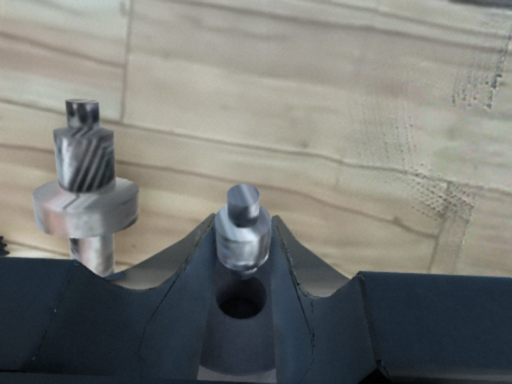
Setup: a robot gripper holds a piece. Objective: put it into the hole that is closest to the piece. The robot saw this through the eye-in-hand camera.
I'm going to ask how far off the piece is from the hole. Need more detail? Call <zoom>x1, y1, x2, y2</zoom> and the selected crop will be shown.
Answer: <zoom>120, 160, 310, 350</zoom>
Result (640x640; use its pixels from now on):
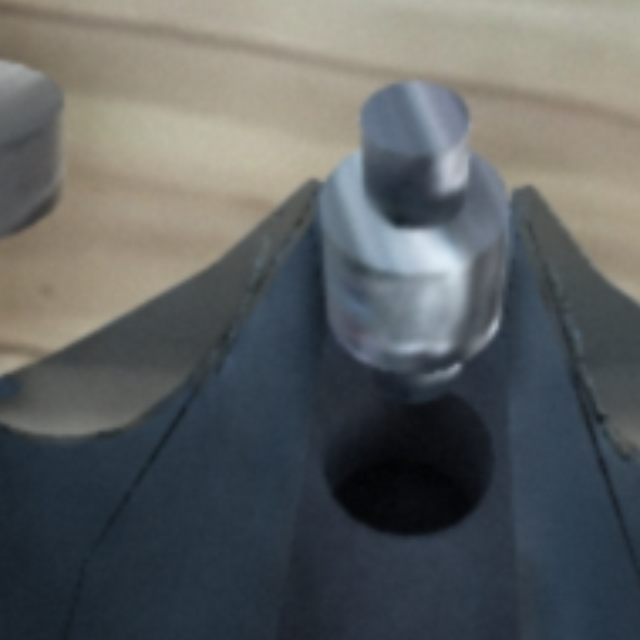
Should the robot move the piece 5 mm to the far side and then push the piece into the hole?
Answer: Not yet. That move goes the wrong way. Swing the piece's rear end 4 degrees right and 2 degrees to the near side, pivoting on its leading end. Move the piece 5 mm to the near side. Then push it straight in.
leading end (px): (414, 362)
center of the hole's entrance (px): (408, 454)
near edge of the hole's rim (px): (399, 536)
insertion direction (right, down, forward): [-0.09, 0.72, 0.69]
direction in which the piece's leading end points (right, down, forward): [-0.03, 0.76, 0.65]
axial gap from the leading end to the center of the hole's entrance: 15 mm
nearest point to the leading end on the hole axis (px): (414, 393)
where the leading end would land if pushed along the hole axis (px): (407, 423)
